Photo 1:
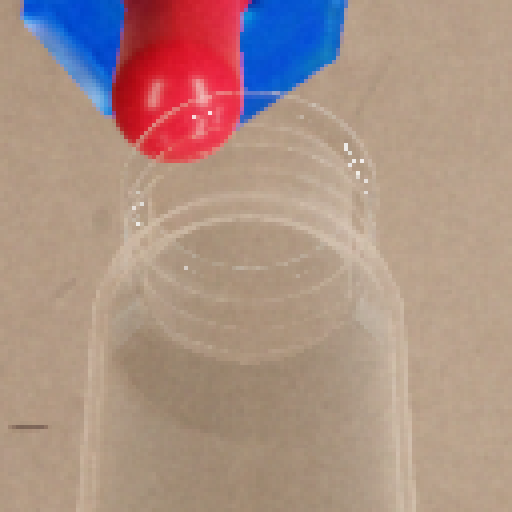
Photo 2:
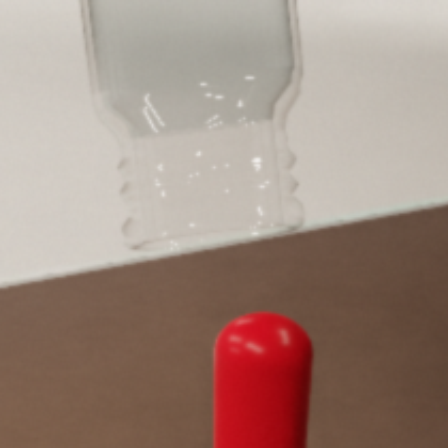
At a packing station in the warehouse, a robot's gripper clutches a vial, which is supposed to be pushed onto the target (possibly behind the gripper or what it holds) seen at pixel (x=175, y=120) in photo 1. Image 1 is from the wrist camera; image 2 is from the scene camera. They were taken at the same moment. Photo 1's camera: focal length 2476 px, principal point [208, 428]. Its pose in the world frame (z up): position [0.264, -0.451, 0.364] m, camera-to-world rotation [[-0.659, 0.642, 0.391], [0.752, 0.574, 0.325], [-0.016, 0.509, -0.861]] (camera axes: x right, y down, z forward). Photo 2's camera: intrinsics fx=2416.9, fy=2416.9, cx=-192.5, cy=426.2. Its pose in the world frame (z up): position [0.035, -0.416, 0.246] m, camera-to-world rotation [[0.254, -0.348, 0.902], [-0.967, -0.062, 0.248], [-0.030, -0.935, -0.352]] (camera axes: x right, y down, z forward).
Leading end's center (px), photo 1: [249, 187]
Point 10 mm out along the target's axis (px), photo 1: [172, 163]
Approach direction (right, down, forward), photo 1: [0.02, -0.51, 0.86]
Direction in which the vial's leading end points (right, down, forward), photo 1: [0.02, -0.70, 0.71]
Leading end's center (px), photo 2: [214, 238]
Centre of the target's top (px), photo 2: [264, 316]
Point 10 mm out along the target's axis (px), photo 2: [267, 242]
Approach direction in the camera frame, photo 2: [0.03, 0.94, 0.35]
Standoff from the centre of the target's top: 11 mm
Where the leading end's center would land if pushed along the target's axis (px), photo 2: [211, 321]
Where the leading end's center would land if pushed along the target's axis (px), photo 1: [249, 138]
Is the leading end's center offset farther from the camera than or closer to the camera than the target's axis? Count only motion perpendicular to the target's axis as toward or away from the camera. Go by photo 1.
Farther
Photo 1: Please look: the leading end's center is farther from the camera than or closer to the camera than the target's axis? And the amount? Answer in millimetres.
2 mm farther
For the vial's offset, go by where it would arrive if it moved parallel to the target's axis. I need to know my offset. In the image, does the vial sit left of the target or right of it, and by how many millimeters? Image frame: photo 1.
Right of it, 7 mm
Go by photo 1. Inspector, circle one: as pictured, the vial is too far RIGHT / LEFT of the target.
Right
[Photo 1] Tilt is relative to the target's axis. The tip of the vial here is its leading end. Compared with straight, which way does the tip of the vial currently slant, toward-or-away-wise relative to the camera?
Toward the camera
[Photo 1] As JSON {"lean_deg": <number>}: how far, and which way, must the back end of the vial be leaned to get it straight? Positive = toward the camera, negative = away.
{"lean_deg": 14}
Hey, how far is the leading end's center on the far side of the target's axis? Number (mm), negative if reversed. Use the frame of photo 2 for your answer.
-3
